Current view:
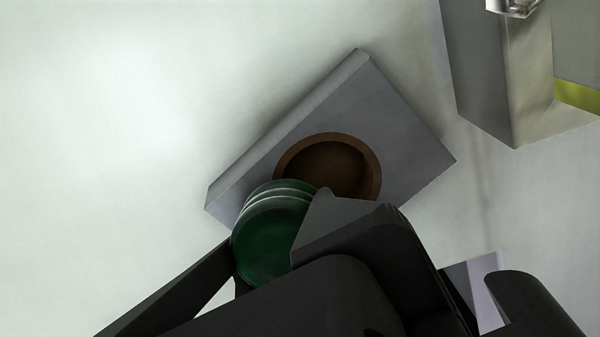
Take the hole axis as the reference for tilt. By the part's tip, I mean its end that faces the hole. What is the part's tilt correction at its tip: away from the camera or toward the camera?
The tip needs 7° toward the camera.
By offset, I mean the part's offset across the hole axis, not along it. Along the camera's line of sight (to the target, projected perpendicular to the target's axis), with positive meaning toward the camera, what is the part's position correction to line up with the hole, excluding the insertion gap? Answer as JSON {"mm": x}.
{"mm": 6.8}
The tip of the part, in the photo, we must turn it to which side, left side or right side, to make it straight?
left
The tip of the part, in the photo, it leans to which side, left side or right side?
right
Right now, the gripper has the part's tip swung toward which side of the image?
Right
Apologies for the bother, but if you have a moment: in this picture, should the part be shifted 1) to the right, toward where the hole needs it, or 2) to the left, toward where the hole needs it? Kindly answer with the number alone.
1
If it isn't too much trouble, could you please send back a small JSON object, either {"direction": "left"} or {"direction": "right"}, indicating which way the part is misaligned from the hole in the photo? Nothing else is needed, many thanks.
{"direction": "left"}
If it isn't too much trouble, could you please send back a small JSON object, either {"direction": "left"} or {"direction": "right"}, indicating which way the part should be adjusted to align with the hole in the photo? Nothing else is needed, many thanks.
{"direction": "right"}
